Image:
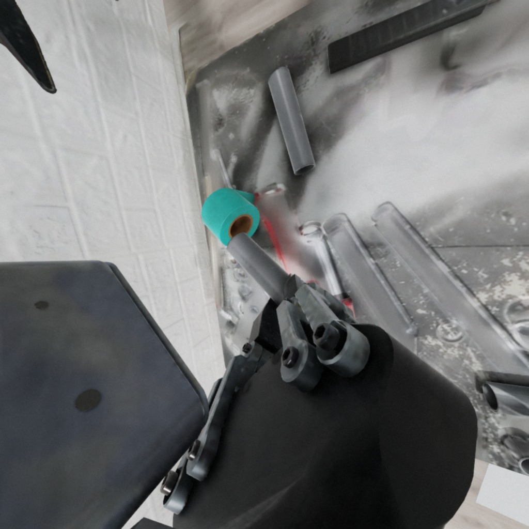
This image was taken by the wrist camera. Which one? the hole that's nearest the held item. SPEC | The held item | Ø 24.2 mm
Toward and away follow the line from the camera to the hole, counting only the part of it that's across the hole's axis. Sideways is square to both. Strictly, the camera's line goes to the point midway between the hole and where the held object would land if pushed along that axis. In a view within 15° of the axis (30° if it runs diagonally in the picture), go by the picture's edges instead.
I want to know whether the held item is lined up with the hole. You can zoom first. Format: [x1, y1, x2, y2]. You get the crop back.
[210, 200, 320, 310]
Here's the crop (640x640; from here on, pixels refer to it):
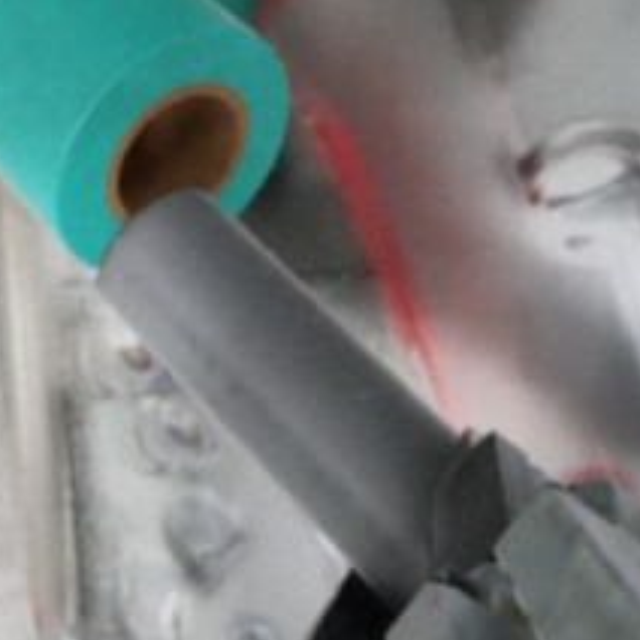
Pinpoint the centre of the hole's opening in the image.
[180, 160]
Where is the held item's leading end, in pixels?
[159, 250]
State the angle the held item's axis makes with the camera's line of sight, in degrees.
58.0°
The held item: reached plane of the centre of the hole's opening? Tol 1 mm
No
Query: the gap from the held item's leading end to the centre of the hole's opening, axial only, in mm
13 mm
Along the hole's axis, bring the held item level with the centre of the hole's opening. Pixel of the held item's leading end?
[113, 204]
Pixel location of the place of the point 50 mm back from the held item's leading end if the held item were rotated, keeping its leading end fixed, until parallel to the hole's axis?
[363, 455]
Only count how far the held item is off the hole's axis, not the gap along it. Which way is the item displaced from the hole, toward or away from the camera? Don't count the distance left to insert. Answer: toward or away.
toward
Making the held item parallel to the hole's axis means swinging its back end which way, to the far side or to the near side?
Near side
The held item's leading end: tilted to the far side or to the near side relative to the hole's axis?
Near side
